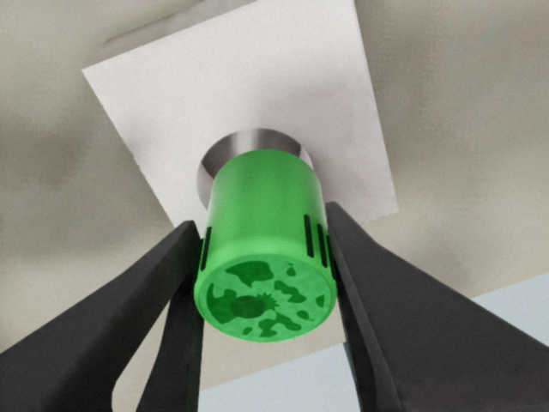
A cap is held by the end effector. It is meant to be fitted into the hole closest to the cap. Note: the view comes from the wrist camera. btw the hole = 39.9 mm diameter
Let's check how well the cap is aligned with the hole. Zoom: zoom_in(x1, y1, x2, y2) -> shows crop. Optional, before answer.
zoom_in(100, 40, 420, 360)
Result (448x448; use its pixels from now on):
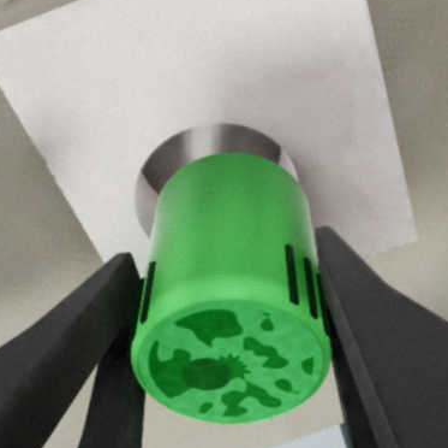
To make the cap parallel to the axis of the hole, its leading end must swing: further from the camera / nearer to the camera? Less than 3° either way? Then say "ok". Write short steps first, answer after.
If it were straight, the cap would be seen about 32° from end-on
It's seen about 37° from end-on
Its rear end leans 37 - 32 = 5° further from the camera, so its leading end points nearer to the camera
Final answer: Further
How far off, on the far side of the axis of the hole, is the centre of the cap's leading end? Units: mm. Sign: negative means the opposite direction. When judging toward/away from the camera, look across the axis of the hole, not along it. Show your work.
Leading end at x=232, y=218, hole at x=218, y=200
Gap along the axis ≈ 4.2 mm
Pushed straight in, it lands at x=231, y=209
Its miss has a component of 11.0 px further from the camera
Scale that way ≈ 3.54 px/mm
Offset = 11.0 / 3.54 = 3.1 mm
Final answer: 3.1
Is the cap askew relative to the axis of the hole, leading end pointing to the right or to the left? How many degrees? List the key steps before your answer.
Leading end at x=232, y=218
30 mm back along its center line: x=231, y=307
If it were straight, that would be at x=247, y=297
The difference has a component of 17.3 px to the left
At about 5.0 px/mm, that's 17.3 / 5.0 = 3.5 mm
Its rear end leans asin(3.5 / 30) = 7° that way, so its leading end points to the right
Final answer: Right, 7°
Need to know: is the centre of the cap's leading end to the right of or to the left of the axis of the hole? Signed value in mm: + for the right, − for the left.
2.8
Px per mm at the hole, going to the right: 4.1
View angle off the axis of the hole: 31°
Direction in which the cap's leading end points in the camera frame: [-0.01, -0.62, 0.79]
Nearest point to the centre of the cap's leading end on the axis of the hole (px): x=219, y=209
